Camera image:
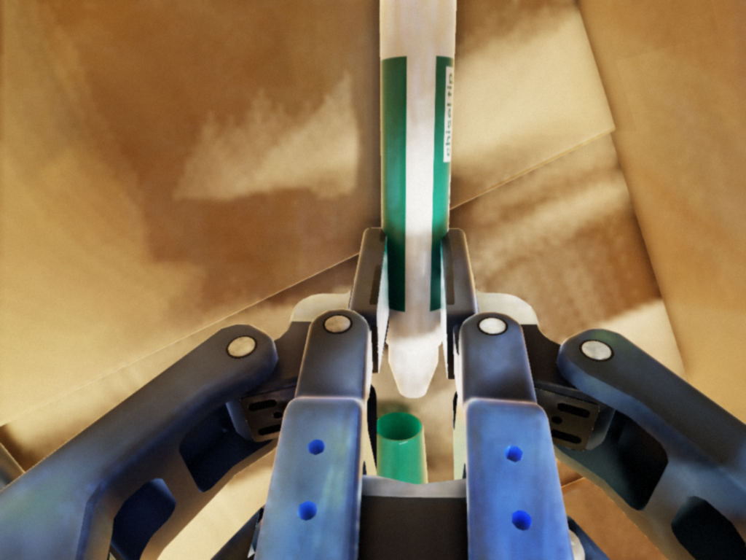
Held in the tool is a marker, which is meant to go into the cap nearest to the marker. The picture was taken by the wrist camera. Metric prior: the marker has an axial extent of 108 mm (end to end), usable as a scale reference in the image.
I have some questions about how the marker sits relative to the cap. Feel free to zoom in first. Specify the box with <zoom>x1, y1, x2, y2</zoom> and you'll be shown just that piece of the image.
<zoom>220, 180, 580, 540</zoom>
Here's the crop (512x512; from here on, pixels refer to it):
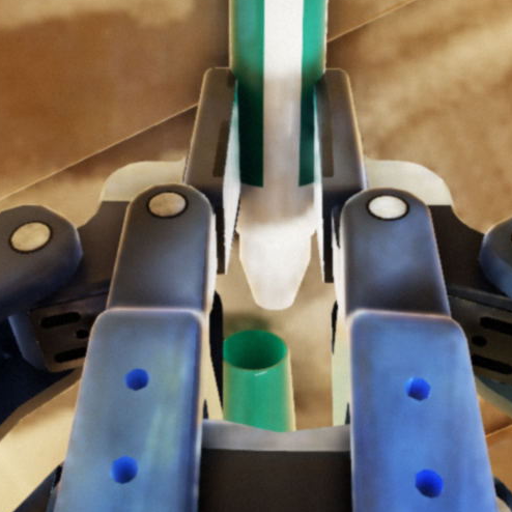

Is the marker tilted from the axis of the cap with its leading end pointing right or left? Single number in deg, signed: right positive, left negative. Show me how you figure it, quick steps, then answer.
Leading end at (274, 299)
50 mm back along its center line: (277, 63)
If it were straight, that would be at (271, 65)
The difference has a component of 5.7 px right
At about 5.38 px/mm, that's 5.7 / 5.38 = 1.1 mm
Its rear end leans asin(1.1 / 50) = 1° that way, so its leading end points left
So: -1

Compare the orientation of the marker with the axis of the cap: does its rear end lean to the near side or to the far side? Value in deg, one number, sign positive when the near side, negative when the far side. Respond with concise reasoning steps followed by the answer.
If it were straight, the marker would be seen about 58° from end-on
It's seen about 60° from end-on
Its rear end leans 60 - 58 = 2° to the far side, so its leading end points to the near side
So: -2

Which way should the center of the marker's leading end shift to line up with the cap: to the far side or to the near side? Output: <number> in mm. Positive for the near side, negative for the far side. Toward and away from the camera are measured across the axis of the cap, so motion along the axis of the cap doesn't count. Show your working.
Leading end at (274, 299), cap at (253, 349)
Gap along the axis ≈ 18.1 mm
Pushed straight in, it lands at (274, 371)
Its miss has a component of 22.3 px to the near side
Scale that way ≈ 2.83 px/mm
Offset = 22.3 / 2.83 = 7.9 mm
So: -7.9

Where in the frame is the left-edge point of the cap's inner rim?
(221, 349)

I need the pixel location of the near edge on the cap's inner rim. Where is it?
(253, 370)

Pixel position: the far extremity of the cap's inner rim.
(253, 330)

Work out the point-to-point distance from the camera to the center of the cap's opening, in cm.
16.4 cm
